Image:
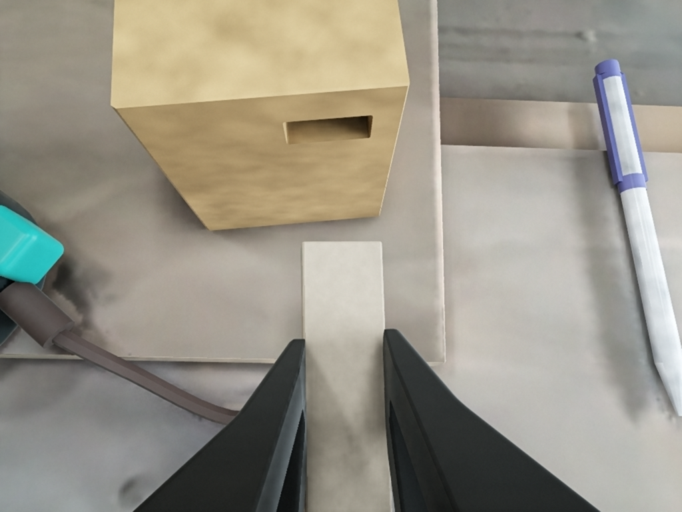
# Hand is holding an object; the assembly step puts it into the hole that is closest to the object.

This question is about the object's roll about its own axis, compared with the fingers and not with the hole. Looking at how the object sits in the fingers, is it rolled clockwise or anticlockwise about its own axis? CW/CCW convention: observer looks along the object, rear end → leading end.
Clockwise
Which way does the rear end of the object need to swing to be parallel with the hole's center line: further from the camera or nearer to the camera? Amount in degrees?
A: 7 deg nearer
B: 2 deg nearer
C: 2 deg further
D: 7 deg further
A
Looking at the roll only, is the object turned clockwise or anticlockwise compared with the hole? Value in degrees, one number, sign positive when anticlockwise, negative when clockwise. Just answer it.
-6
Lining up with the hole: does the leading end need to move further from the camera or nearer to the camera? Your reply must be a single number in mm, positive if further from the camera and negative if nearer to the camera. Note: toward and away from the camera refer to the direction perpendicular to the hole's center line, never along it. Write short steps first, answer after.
Leading end at [340, 244], hole at [328, 130]
Gap along the axis ≈ 25.5 mm
Pushed straight in, it lands at [330, 144]
Its miss has a component of 14.4 px further from the camera
Scale that way ≈ 2.1 px/mm
Offset = 14.4 / 2.1 = 6.9 mm
=> -6.9
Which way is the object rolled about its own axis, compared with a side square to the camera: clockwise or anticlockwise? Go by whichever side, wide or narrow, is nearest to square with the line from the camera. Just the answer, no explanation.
Clockwise
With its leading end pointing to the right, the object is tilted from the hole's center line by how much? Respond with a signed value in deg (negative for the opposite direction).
4
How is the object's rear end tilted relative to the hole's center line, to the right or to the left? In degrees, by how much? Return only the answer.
Left, 4 deg
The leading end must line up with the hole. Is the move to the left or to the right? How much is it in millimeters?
Left, 0.2 mm
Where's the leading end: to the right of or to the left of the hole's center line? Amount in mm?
Right, 0.2 mm
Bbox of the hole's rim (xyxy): [282, 115, 373, 144]
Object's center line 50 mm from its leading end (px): [346, 473]
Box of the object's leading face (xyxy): [300, 240, 382, 247]
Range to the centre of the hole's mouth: 11.9 cm
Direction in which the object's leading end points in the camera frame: [-0.03, -0.99, 0.16]
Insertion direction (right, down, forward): [-0.09, -0.96, 0.27]
